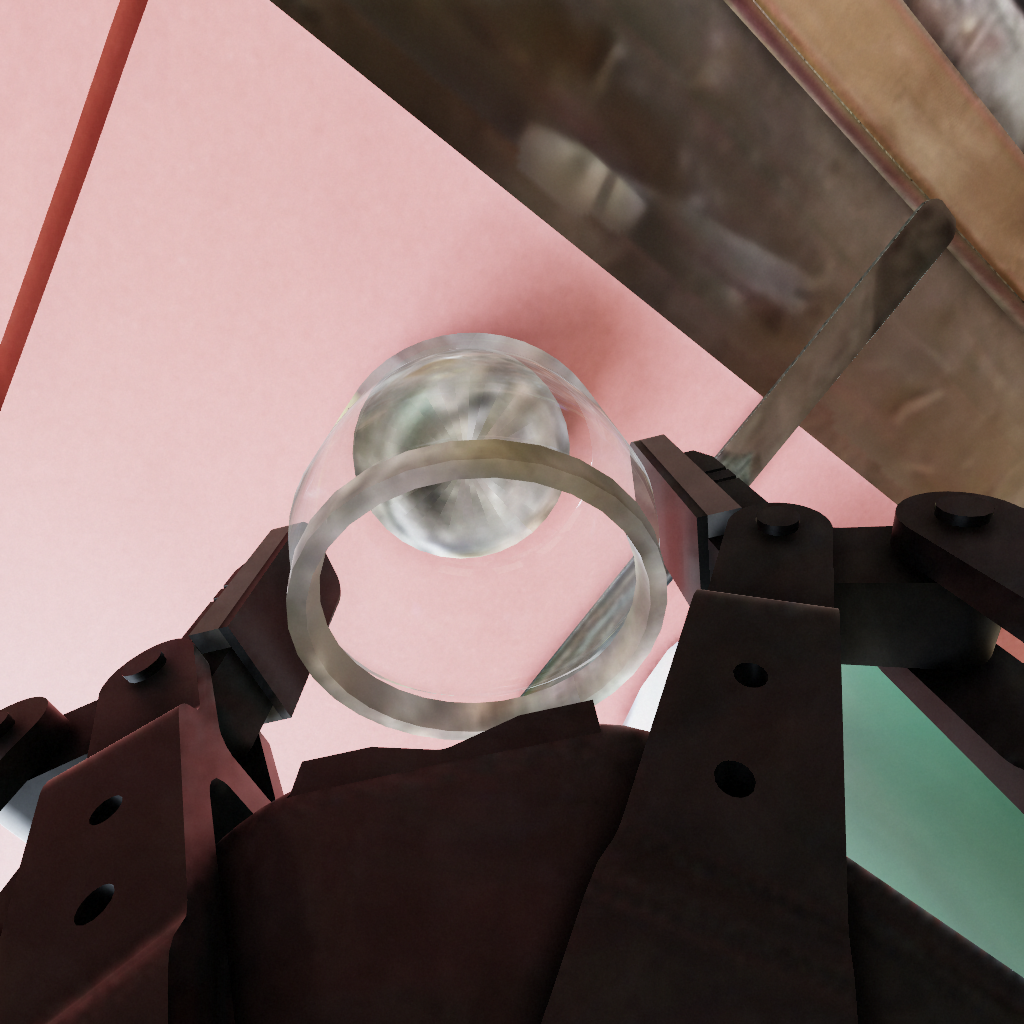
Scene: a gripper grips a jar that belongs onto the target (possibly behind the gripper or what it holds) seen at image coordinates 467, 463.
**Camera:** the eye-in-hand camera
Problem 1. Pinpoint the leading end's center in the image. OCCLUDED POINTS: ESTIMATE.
[475, 468]

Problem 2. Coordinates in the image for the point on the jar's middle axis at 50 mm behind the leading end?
[481, 580]

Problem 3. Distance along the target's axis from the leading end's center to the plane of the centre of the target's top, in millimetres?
Can't tell exactly from nearly end-on: roughly 0 to 15 mm. A side view would settle it.

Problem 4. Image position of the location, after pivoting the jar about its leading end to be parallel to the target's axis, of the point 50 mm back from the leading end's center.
[496, 527]

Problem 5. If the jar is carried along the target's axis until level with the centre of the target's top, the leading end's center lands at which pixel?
[472, 460]

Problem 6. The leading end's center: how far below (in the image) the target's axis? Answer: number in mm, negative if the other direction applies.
-0.9

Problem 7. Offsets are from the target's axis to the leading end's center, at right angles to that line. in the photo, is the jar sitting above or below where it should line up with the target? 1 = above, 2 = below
1

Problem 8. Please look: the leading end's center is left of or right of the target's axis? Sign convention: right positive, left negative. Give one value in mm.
1.8

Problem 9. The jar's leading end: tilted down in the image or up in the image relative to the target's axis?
Up
